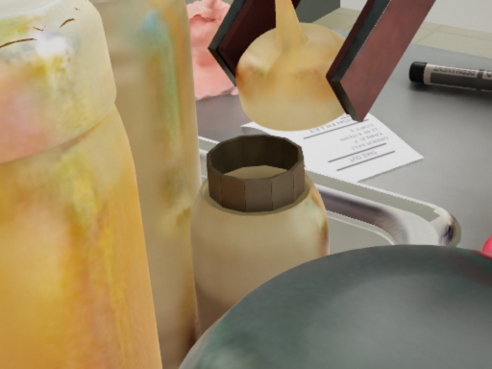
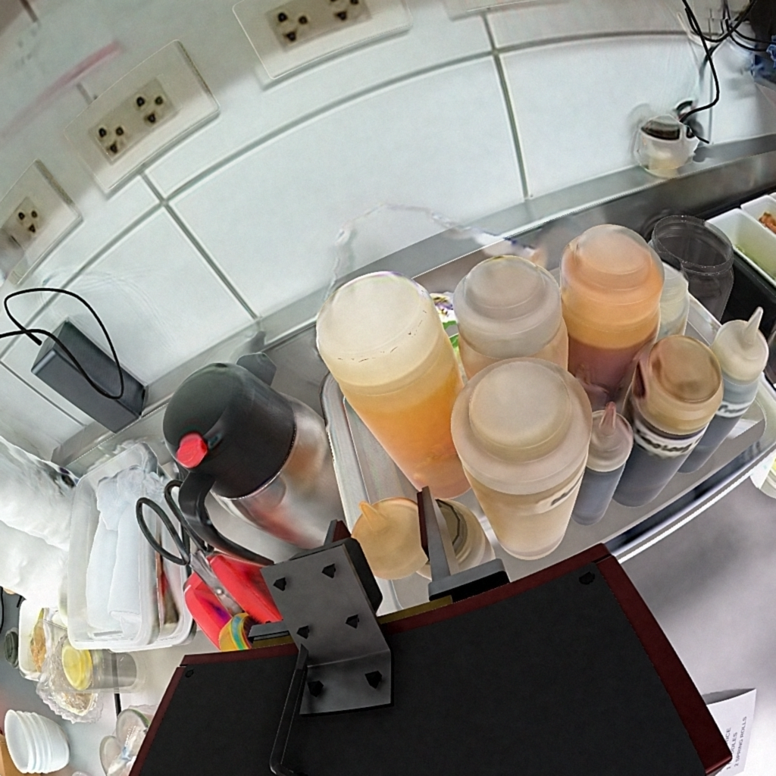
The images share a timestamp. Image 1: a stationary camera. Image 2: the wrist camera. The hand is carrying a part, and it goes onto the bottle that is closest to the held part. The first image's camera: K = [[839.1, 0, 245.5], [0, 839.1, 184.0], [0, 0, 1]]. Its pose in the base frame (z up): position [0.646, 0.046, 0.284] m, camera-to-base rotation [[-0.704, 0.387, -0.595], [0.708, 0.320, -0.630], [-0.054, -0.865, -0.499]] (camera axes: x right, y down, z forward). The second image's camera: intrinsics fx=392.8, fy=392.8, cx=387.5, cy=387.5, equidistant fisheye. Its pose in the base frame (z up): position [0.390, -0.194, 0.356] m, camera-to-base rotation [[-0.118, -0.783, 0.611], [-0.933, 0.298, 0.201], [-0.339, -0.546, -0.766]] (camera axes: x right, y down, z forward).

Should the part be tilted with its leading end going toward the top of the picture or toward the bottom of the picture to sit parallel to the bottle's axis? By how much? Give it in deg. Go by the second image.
14° up
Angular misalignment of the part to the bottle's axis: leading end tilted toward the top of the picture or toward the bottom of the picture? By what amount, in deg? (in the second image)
14° down
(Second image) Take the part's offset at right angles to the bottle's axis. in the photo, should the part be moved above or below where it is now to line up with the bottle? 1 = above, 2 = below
1
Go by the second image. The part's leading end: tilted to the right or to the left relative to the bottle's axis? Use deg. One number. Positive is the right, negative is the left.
+5
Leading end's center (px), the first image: [300, 94]
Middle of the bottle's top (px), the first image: [254, 156]
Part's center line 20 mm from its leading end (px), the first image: [291, 47]
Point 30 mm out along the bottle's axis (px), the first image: [250, 80]
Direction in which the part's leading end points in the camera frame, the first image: [0.19, 0.72, 0.67]
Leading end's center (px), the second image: [398, 543]
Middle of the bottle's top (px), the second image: [429, 527]
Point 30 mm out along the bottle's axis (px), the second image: [414, 514]
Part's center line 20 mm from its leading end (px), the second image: [381, 525]
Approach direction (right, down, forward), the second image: [0.34, 0.55, 0.77]
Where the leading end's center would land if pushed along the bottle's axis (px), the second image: [411, 551]
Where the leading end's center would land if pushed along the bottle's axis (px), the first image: [301, 154]
